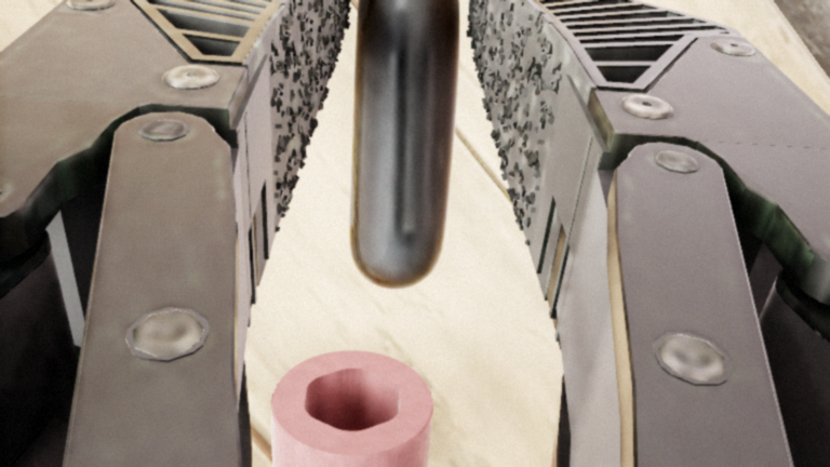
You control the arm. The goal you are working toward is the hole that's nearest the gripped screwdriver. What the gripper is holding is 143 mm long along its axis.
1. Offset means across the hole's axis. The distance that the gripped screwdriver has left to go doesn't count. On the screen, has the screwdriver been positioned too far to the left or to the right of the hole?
It has been positioned too far to the right.

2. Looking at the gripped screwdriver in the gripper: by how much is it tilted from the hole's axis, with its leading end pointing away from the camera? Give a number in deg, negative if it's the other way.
-9

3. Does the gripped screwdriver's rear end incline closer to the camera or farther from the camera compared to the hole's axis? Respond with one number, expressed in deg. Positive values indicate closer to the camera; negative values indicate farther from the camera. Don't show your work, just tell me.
-9

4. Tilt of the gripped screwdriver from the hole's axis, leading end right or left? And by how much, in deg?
right, 1°

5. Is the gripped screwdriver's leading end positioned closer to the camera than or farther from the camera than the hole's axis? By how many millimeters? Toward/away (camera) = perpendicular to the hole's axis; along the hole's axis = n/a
closer, 0.3 mm
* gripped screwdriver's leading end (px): [393, 285]
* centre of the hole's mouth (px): [353, 397]
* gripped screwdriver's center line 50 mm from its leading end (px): [405, 34]
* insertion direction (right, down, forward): [-0.07, 0.89, 0.46]
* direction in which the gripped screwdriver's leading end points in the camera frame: [-0.05, 0.95, 0.31]

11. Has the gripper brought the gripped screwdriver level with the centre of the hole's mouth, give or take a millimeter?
no
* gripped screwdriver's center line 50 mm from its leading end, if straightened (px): [408, 40]
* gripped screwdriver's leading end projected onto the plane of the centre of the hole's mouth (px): [385, 400]
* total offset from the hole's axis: 7.4 mm
